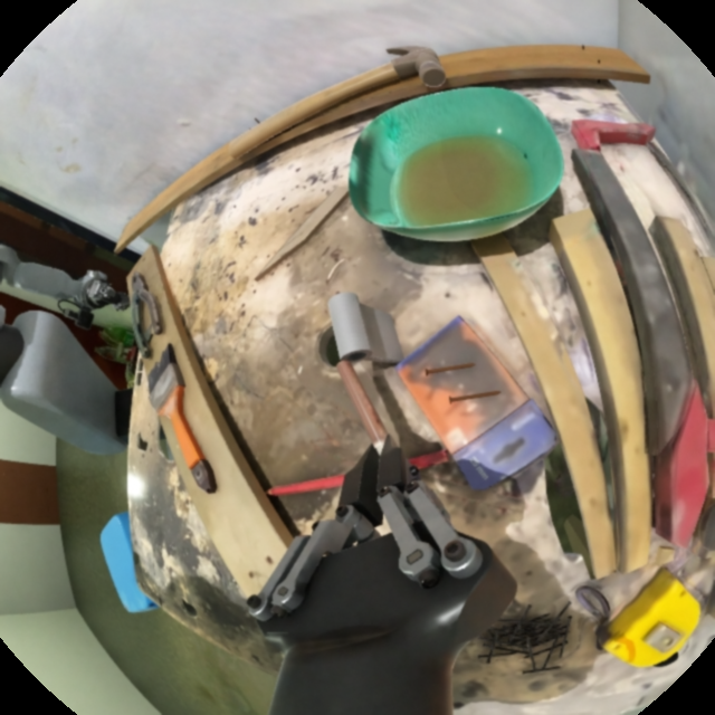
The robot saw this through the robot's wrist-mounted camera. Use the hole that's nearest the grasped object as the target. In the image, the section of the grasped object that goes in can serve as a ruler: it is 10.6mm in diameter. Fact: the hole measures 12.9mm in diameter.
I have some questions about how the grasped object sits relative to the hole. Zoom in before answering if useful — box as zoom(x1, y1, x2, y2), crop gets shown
zoom(290, 310, 410, 430)
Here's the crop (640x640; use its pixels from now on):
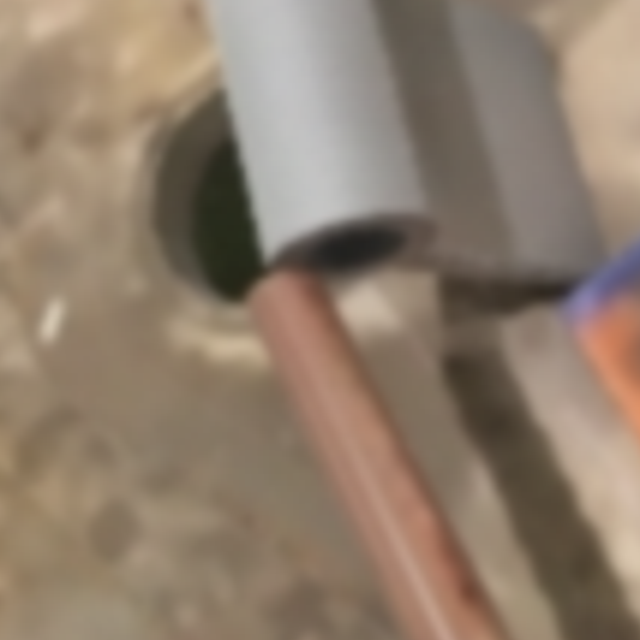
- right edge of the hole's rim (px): (406, 237)

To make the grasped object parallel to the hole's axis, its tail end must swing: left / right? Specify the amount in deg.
left, 13°

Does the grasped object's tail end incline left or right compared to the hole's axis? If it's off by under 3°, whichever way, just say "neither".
right
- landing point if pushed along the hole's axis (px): (275, 268)
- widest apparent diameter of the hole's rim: 106 px
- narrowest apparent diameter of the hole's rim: 36 px
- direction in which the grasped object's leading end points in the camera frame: [-0.44, -0.84, 0.33]
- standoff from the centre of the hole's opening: 2 mm

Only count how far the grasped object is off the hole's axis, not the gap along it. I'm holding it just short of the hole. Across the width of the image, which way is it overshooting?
To the left.

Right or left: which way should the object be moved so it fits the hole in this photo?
right
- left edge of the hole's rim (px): (301, 262)
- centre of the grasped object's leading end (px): (278, 283)
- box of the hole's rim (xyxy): [302, 227, 405, 271]
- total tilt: 13°
